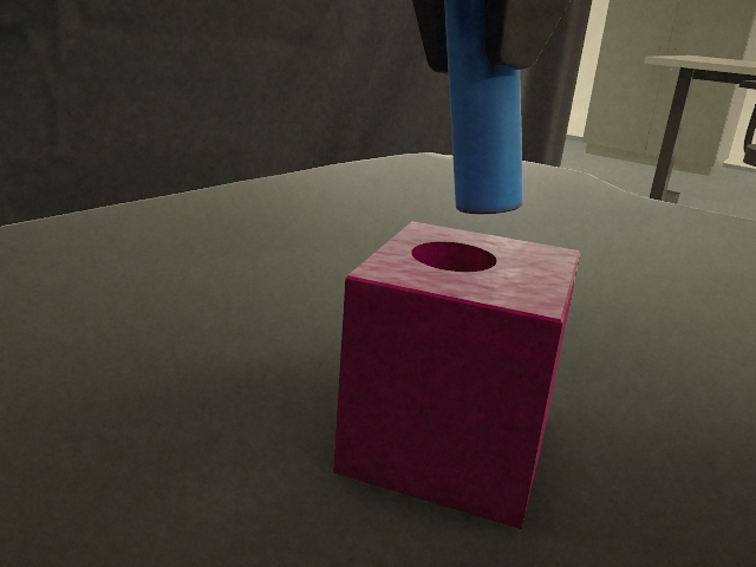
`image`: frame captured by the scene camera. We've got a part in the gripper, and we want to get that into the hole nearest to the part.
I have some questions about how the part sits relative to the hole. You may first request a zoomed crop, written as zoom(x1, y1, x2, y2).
zoom(240, 0, 680, 440)
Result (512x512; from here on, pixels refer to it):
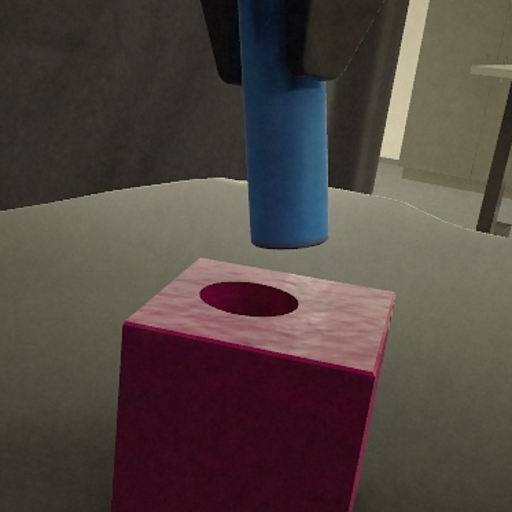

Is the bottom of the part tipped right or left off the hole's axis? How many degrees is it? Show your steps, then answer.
Bottom at (290, 241)
30 mm back along its center line: (284, 89)
If it were straight, that would be at (311, 90)
The difference has a component of 27.3 px left
At about 5.23 px/mm, that's 27.3 / 5.23 = 5.2 mm
Its top leans asin(5.2 / 30) = 10° that way, so its bottom points right
Final answer: 10° right

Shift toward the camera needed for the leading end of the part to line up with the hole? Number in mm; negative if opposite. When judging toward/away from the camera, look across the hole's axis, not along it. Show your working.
Bottom at (290, 241), hole at (248, 298)
Gap along the axis ≈ 11.2 mm
Pushed straight in, it lands at (283, 293)
Its miss has a component of 9.3 px away from the camera
Scale that way ≈ 1.55 px/mm
Offset = 9.3 / 1.55 = 6.0 mm
Final answer: 6.0

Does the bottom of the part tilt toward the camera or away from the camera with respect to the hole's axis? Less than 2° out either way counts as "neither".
Toward

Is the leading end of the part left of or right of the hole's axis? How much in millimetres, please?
6.9 mm right

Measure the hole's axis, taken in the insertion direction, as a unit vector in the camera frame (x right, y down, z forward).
[-0.07, 0.92, 0.38]

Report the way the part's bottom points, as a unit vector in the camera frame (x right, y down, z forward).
[0.09, 0.95, 0.29]

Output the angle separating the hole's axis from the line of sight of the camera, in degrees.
71
